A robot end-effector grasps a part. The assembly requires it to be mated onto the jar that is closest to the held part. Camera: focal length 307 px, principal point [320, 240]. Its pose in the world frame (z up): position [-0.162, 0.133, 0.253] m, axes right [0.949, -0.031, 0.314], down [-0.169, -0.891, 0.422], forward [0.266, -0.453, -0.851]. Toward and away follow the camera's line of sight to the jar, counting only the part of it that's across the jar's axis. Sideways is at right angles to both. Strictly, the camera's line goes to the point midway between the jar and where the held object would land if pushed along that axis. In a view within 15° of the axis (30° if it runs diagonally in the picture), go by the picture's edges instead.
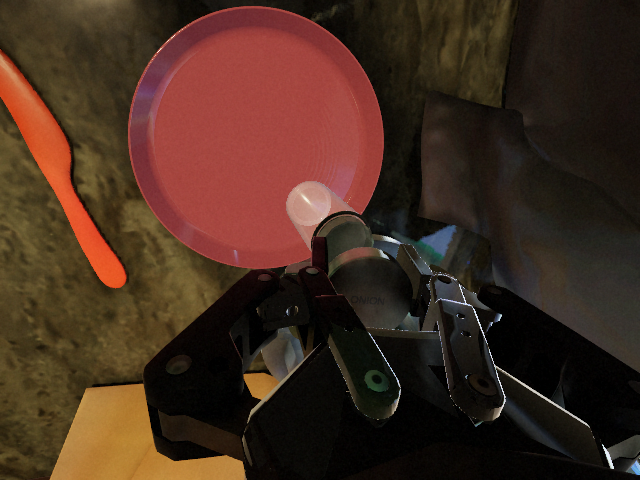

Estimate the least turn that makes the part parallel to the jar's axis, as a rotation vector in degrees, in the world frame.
[9, 16, 0]

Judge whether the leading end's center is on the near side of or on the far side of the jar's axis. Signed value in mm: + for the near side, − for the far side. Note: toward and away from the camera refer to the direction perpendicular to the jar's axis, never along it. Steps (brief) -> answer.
Leading end at [362, 287], jar at [347, 247]
Gap along the axis ≈ 45.9 mm
Pushed straight on, it lands at [331, 247]
Its miss has a component of 10.8 px to the near side
Scale that way ≈ 1.28 px/mm
Offset = 10.8 / 1.28 = 8.4 mm
Answer: 8.4

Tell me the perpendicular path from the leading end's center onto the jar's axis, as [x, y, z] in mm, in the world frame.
[11.0, -2.7, 0.0]

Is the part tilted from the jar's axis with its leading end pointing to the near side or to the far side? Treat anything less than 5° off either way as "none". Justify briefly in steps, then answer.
Leading end at [362, 287]
10 mm back along its center line: [366, 297]
If it were straight, that would be at [371, 298]
The difference has a component of 4.2 px to the near side
At about 1.52 px/mm, that's 4.2 / 1.52 = 2.8 mm
Its rear end leans asin(2.8 / 10) = 16° that way, so its leading end points to the far side
Answer: far side

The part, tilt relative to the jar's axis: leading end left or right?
right

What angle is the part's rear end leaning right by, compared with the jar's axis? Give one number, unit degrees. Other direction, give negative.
-8

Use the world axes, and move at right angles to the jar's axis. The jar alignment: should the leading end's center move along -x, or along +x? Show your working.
Move right ≈ 7.6 mm, along [0.83, 0.56, 0.00]
Move to the far side ≈ 8.4 mm, along [0.56, -0.83, 0.00]
x: 7.6 × 0.83 + 8.4 × 0.56 = 11.0 mm
Answer: +x

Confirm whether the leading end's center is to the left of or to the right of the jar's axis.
left

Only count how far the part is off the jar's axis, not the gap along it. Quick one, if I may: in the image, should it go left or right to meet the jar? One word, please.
right

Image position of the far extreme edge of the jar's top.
[361, 265]
